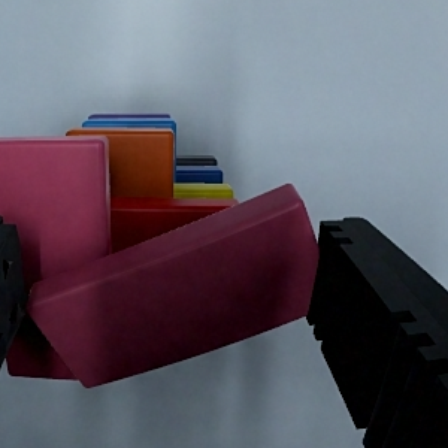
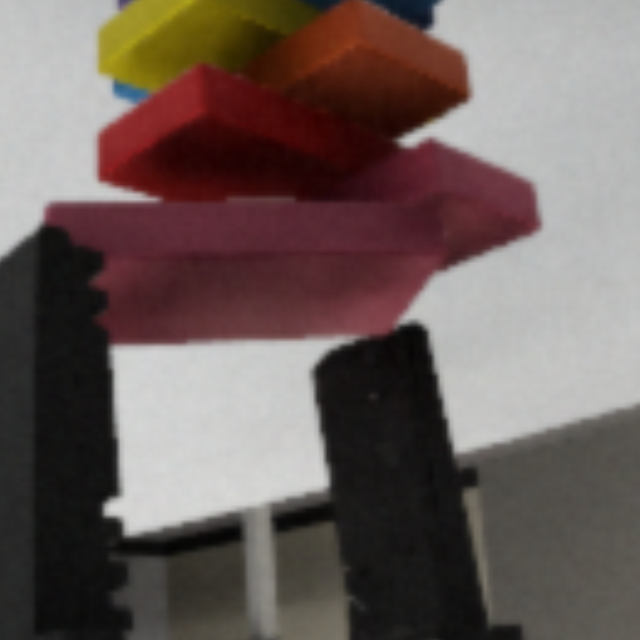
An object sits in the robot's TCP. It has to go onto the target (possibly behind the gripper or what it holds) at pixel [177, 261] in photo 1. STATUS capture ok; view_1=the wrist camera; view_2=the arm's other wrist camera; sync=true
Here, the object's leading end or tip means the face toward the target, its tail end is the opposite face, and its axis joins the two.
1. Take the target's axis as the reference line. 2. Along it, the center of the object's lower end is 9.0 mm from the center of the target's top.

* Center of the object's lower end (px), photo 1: [180, 284]
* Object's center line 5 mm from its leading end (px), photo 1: [181, 304]
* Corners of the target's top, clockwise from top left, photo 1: [109, 204], [247, 206], [239, 312], [111, 311]
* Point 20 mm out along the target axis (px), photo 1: [181, 316]
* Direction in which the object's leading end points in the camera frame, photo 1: [0.02, -0.37, 0.93]
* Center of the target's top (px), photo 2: [225, 176]
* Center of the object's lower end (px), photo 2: [229, 248]
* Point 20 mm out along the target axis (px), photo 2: [234, 345]
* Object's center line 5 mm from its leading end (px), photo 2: [237, 288]
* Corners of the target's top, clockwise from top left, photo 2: [90, 183], [203, 111], [359, 171], [243, 229]
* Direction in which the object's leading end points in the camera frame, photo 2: [-0.18, -0.86, 0.47]
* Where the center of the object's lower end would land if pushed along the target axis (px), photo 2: [225, 175]
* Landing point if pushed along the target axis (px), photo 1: [178, 263]
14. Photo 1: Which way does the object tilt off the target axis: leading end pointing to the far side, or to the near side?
Near side
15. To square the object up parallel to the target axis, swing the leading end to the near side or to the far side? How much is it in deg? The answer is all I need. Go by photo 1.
11 degrees to the far side
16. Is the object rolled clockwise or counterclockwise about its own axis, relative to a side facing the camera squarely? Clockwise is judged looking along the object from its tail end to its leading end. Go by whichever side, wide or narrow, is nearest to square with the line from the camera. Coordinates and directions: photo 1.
Counterclockwise
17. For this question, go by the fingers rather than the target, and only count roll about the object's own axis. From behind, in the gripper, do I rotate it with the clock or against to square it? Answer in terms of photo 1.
with
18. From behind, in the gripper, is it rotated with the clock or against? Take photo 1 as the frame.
against
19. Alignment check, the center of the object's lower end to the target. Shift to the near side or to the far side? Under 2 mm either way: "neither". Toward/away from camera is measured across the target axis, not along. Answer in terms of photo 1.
neither
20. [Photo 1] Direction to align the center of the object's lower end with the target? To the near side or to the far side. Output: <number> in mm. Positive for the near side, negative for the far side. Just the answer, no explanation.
0.3
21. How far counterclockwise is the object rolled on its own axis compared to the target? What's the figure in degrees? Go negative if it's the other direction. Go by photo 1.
26
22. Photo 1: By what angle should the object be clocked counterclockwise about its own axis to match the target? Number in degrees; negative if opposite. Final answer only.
-26
